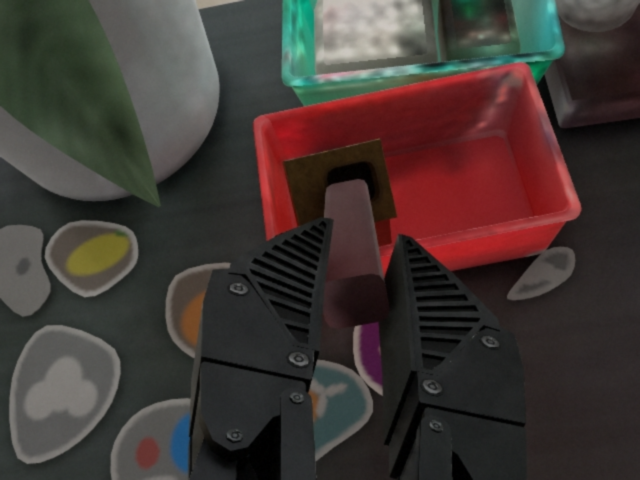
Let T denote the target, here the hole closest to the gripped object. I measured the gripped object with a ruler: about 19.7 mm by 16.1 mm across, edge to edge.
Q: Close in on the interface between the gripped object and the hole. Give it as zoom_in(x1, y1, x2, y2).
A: zoom_in(300, 150, 420, 270)
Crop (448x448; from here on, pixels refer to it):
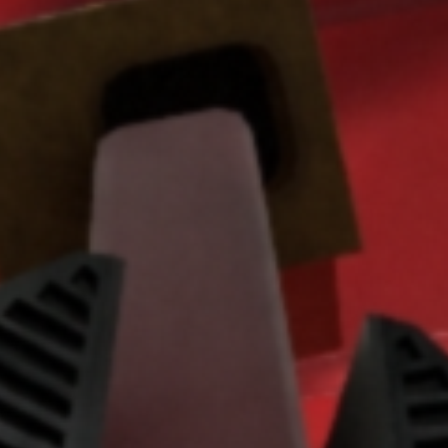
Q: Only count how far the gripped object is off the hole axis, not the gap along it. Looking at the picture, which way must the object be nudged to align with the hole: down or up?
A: Up
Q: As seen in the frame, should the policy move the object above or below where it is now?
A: Above
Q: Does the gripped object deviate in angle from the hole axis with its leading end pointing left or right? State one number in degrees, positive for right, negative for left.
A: 7
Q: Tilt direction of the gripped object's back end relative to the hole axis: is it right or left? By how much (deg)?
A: 7° left
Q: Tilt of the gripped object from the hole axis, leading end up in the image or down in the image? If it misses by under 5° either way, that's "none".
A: up
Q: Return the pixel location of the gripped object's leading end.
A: [179, 179]
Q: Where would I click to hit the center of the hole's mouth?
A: [199, 131]
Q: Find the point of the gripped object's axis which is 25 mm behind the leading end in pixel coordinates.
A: [183, 239]
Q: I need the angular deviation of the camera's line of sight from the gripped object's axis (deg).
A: 16
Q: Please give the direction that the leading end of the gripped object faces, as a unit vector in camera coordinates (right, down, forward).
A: [0.03, -0.34, 0.94]
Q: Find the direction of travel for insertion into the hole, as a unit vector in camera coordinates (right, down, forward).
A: [-0.11, -0.10, 0.99]
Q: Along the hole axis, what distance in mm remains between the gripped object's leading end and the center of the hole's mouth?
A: Can't tell exactly when looking along the axis: probably 0 to 15 mm. A side view would settle it.
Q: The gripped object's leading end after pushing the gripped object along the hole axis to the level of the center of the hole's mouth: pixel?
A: [175, 178]
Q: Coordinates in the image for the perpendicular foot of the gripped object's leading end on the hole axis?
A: [205, 131]
